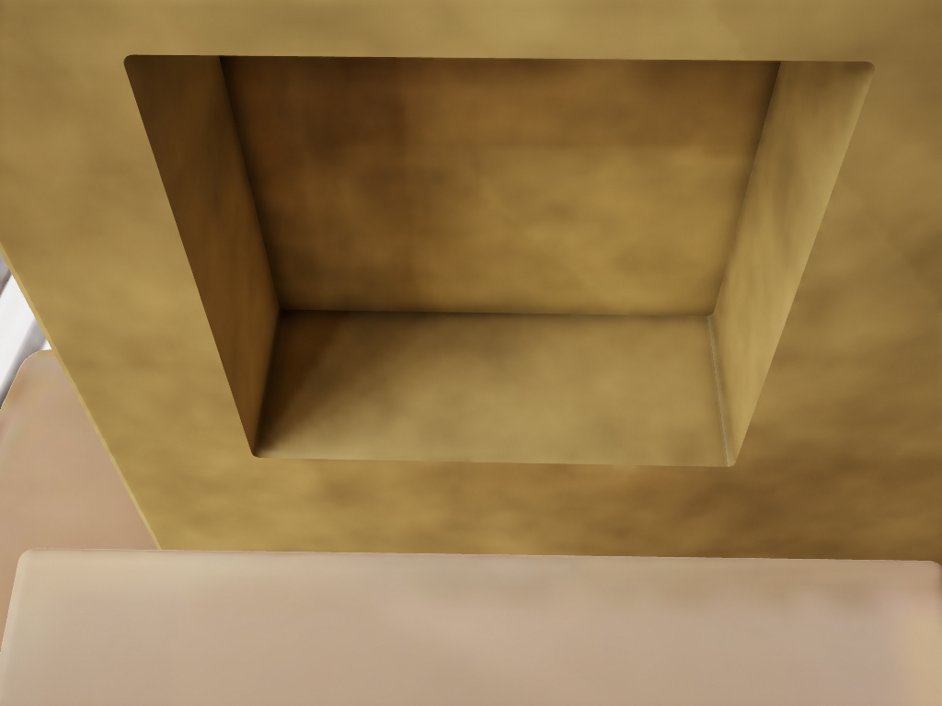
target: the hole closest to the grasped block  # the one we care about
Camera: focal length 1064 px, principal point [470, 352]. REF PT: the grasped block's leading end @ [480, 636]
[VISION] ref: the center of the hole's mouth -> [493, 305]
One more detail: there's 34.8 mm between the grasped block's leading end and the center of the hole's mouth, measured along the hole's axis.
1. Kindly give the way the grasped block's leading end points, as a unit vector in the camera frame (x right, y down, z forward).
[0.02, -0.91, 0.42]
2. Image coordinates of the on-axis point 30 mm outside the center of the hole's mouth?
[487, 567]
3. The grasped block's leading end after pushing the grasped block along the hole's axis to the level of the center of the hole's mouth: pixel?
[487, 328]
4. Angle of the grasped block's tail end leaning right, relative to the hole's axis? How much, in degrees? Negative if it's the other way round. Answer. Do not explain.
+1
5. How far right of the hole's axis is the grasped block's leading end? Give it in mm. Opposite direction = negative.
-0.5
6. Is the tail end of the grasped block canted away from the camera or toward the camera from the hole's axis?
away
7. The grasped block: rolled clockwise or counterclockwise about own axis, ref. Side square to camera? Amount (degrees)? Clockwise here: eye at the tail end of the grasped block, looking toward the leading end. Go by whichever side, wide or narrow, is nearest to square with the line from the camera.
0 degrees
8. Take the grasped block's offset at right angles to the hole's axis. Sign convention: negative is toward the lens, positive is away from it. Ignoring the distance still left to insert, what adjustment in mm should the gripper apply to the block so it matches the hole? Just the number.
-3.9
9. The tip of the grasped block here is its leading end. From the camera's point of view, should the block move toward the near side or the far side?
Toward the near side.
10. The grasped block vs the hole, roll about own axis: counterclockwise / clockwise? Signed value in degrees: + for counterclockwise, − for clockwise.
0
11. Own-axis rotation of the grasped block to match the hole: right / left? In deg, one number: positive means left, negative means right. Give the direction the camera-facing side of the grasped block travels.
0
